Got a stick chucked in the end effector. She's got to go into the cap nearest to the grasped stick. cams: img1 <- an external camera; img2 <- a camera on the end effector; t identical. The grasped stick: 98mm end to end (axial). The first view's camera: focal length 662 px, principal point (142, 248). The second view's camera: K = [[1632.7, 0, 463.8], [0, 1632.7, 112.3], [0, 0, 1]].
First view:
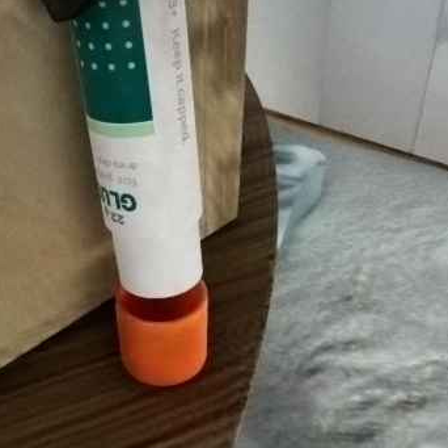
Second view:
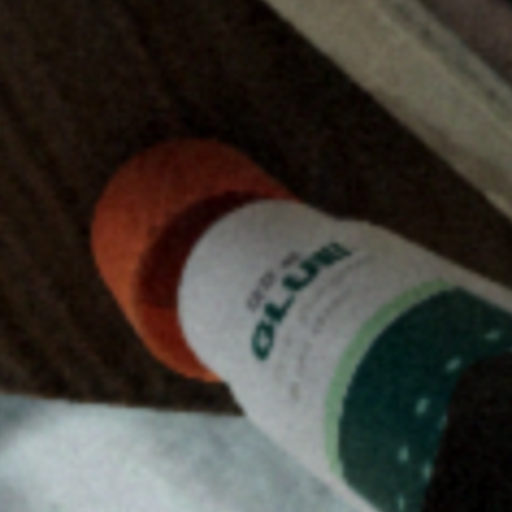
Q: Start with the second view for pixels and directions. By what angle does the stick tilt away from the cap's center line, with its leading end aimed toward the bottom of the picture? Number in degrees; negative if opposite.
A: +4

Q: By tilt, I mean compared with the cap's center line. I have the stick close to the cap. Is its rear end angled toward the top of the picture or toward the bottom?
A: Top

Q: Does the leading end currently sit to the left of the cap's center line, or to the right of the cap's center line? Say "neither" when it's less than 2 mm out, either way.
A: Right

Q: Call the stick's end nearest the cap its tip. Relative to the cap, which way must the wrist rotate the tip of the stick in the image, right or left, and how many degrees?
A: Right, 5 degrees
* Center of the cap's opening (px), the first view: (160, 292)
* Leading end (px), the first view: (161, 273)
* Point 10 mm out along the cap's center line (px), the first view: (159, 265)
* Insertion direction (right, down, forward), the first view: [0.05, 0.80, 0.59]
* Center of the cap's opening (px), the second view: (234, 282)
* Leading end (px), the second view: (268, 292)
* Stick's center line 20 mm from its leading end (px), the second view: (334, 335)
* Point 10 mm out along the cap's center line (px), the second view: (257, 309)
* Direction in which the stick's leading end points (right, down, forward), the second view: [-0.48, -0.15, 0.87]
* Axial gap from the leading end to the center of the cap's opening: 4.5 mm
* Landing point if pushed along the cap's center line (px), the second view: (258, 280)
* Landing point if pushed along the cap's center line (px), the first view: (161, 285)
